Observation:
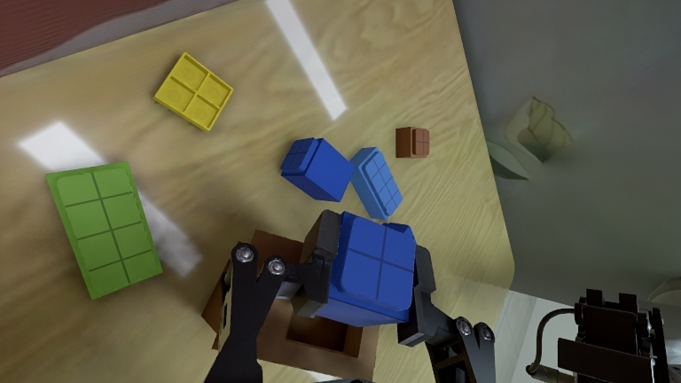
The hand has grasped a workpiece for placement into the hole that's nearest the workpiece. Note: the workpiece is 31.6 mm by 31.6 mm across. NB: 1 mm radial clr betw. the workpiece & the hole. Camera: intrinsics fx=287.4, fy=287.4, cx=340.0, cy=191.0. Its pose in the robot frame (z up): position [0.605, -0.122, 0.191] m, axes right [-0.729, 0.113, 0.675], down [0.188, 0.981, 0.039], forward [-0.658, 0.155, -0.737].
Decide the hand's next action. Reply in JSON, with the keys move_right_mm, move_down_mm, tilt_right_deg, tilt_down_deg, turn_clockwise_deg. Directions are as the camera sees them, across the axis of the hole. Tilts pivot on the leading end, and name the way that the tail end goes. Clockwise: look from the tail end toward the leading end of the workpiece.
{"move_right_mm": -0.8, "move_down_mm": 11.5, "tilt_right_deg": -8, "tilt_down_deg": 3, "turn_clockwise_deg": -1}

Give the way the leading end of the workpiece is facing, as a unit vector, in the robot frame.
[-0.17, 0.50, -0.85]

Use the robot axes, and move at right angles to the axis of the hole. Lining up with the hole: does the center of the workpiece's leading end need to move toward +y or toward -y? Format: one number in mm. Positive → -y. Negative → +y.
-9.5

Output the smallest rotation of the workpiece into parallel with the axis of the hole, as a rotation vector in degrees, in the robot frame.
[1, 8, 4]
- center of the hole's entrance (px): (330, 309)
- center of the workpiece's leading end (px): (334, 282)
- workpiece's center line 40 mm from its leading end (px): (377, 262)
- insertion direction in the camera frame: [-0.25, 0.39, 0.89]

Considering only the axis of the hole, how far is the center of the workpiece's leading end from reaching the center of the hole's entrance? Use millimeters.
Can't tell exactly when looking along the axis: roughly 0 to 6 mm. A side view would settle it.
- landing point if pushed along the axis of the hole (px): (332, 283)
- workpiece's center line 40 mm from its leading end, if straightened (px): (361, 269)
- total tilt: 9 deg
